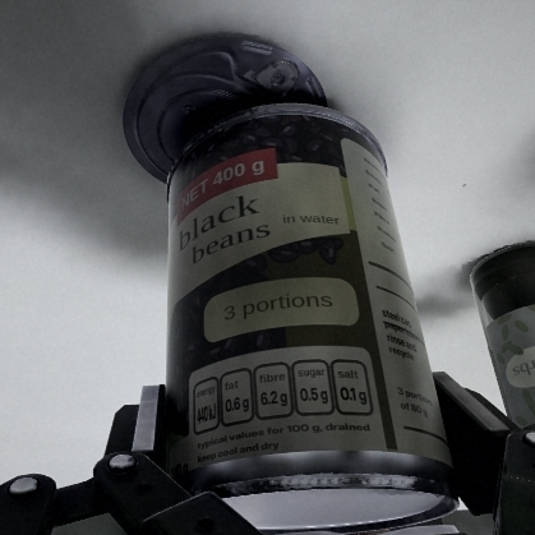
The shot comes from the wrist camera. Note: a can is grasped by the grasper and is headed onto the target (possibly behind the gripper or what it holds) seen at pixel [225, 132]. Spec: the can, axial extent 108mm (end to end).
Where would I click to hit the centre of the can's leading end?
(274, 190)
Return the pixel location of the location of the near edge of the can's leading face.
(272, 102)
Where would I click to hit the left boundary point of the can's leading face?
(168, 200)
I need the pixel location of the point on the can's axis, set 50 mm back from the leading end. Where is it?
(287, 316)
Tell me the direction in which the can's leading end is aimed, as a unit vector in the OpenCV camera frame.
[-0.02, -0.88, 0.48]
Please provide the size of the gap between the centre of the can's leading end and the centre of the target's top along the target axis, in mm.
11.8 mm
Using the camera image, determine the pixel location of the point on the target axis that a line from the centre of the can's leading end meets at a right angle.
(226, 158)
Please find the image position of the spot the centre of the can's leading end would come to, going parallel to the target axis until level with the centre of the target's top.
(272, 164)
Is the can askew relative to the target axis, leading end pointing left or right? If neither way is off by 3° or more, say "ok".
ok
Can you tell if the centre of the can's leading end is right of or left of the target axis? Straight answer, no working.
Right
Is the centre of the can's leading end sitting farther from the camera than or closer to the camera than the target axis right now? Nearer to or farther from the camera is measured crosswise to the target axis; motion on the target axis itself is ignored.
Farther
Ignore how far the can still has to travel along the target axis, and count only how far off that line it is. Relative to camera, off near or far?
Far
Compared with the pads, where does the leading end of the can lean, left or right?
Right
